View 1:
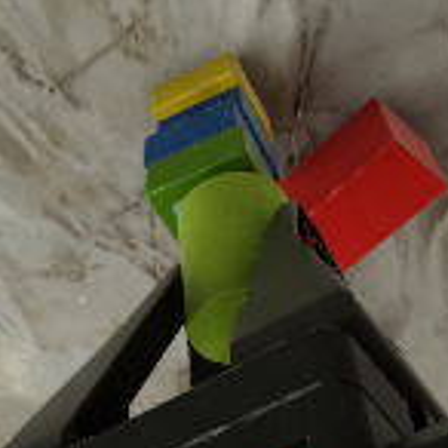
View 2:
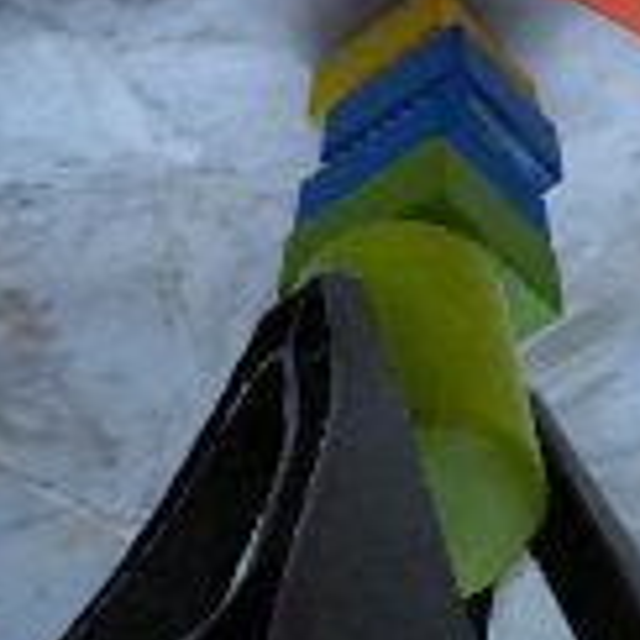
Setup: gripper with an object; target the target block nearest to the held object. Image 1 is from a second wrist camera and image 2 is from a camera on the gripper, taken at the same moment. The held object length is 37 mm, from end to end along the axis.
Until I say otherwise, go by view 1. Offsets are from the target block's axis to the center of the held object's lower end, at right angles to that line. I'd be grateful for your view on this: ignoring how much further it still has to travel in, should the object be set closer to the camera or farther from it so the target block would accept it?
farther

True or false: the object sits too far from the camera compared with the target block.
False

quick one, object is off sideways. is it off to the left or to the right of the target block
to the right

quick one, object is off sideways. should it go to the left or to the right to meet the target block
to the left

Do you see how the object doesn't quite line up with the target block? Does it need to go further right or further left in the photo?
It needs to go further left.

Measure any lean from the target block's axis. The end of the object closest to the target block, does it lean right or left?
It leans left.

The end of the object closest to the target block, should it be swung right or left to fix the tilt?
It should be swung right.

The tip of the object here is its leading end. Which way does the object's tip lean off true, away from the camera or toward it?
Toward
